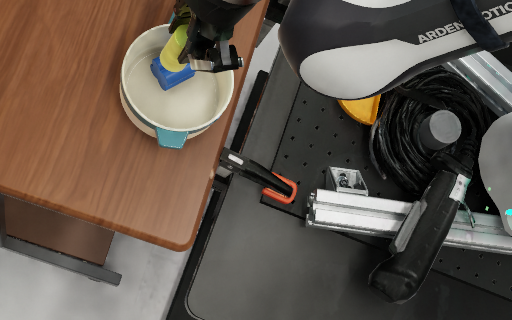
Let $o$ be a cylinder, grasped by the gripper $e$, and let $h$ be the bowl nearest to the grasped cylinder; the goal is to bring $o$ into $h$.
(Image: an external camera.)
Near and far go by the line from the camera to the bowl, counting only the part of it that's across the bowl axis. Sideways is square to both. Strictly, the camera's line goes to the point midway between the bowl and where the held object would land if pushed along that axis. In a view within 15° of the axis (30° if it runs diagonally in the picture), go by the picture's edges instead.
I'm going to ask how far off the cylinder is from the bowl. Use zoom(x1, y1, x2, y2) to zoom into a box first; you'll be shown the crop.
zoom(60, 0, 320, 260)
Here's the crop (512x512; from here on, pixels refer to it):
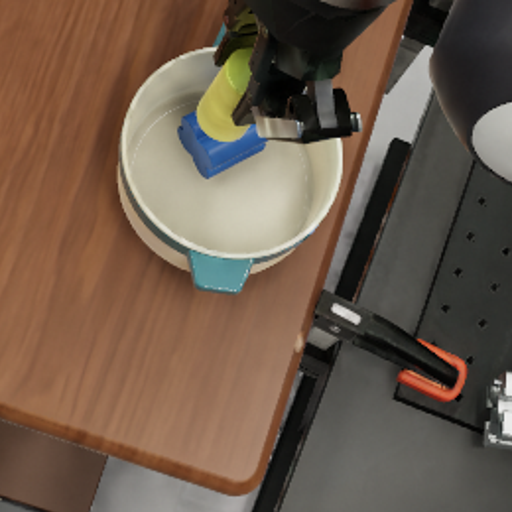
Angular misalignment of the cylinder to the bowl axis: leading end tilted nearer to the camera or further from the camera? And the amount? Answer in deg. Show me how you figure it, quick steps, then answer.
If it were straight, the cylinder would be seen about 22° from end-on
It's seen about 30° from end-on
Its back end leans 30 - 22 = 8° further from the camera, so its leading end points nearer to the camera
Final answer: nearer, 8 deg
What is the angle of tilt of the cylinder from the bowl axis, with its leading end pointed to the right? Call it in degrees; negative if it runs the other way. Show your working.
Leading end at (222, 117)
30 mm back along its center line: (238, 94)
If it were straight, that would be at (231, 97)
The difference has a component of 5.2 px to the right
At about 1.89 px/mm, that's 5.2 / 1.89 = 2.8 mm
Its back end leans asin(2.8 / 30) = 5° that way, so its leading end points to the left
Final answer: -5
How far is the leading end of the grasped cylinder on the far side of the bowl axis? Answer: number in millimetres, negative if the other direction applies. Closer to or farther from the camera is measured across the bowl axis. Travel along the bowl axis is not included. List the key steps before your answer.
Leading end at (222, 117), bowl at (234, 150)
Gap along the axis ≈ 16.8 mm
Pushed straight in, it lands at (217, 127)
Its miss has a component of 13.5 px further from the camera
Scale that way ≈ 1.67 px/mm
Offset = 13.5 / 1.67 = 8.1 mm
Final answer: 8.1
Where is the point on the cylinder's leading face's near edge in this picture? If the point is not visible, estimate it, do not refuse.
(212, 139)
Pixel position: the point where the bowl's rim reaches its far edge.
(275, 61)
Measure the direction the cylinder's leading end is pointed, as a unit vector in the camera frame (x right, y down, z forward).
[-0.37, 0.30, 0.88]
